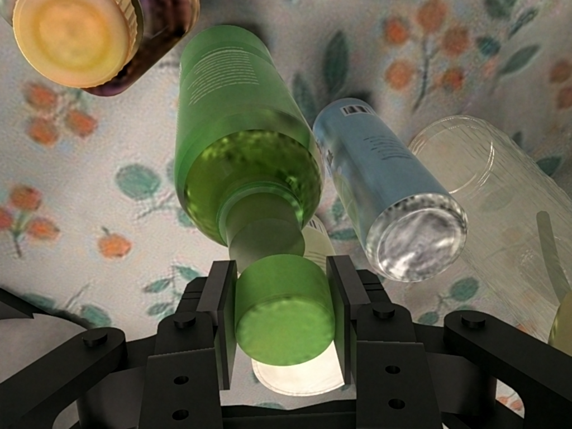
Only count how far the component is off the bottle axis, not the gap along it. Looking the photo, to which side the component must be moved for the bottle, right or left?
Left
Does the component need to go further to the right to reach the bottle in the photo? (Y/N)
N
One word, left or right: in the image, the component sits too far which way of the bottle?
right
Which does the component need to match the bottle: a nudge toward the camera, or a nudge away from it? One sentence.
It needs a nudge toward the camera.
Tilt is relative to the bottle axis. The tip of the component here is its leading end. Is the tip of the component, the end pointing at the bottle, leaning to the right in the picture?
Yes
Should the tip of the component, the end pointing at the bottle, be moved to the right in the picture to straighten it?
No
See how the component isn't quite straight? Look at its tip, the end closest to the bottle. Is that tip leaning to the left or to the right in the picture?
Right
